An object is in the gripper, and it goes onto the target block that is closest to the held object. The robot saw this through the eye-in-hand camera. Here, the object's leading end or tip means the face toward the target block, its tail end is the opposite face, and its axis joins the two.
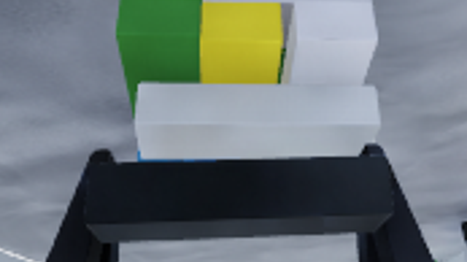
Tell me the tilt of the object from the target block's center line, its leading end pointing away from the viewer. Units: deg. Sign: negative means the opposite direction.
-8
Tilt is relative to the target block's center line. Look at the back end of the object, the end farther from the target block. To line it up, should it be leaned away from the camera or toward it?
Toward it
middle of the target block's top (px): (240, 63)
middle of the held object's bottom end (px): (239, 172)
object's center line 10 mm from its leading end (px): (241, 227)
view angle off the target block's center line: 56°
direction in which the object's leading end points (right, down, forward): [-0.05, -0.88, 0.47]
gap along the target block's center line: 24 mm
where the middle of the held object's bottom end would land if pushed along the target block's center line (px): (239, 63)
